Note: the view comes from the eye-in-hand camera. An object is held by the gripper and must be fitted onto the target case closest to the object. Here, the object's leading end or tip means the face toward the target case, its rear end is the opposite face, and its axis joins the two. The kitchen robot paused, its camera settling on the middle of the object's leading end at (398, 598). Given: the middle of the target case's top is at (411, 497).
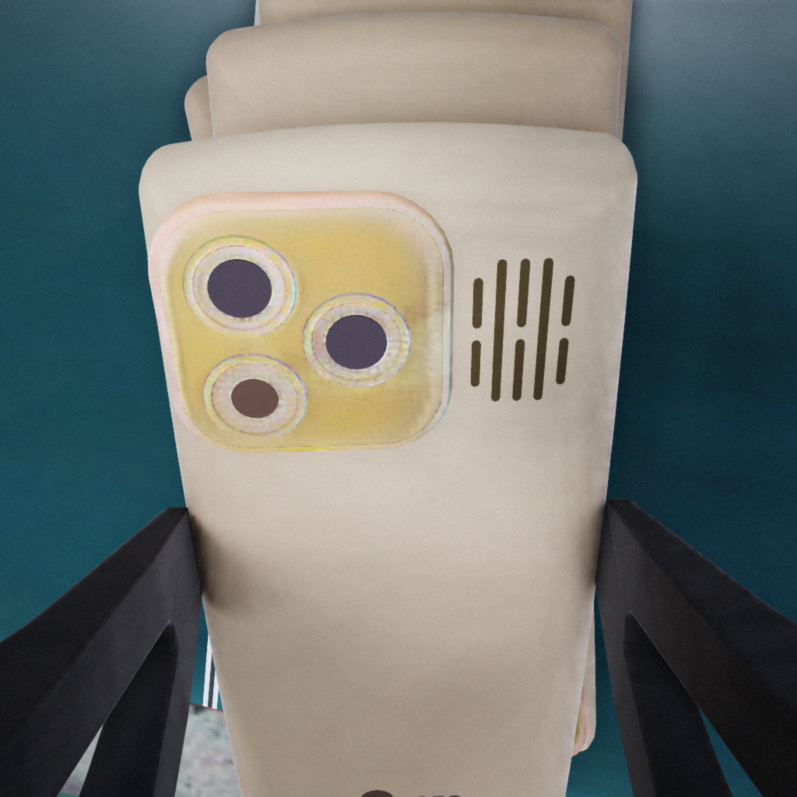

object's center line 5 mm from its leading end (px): (399, 624)
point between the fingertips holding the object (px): (398, 538)
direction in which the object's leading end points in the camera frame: [-0.02, -0.55, 0.84]
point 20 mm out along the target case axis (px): (392, 578)
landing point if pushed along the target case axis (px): (411, 540)
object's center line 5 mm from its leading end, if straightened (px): (393, 621)
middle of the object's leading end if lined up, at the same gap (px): (398, 553)

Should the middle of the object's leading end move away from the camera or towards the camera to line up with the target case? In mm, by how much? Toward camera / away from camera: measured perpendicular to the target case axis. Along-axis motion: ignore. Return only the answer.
towards, 7.8 mm

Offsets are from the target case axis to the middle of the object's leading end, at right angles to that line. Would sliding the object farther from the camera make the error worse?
Yes

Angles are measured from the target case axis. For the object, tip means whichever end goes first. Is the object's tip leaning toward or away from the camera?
It's leaning toward the camera.

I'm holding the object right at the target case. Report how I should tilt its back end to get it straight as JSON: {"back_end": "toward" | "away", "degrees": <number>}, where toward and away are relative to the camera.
{"back_end": "toward", "degrees": 4.7}

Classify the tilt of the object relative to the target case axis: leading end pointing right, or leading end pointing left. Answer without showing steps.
left

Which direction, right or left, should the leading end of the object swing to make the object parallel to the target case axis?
right

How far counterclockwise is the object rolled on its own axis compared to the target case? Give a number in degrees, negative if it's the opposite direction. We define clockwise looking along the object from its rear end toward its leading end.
-1.7

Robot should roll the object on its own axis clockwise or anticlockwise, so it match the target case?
anticlockwise
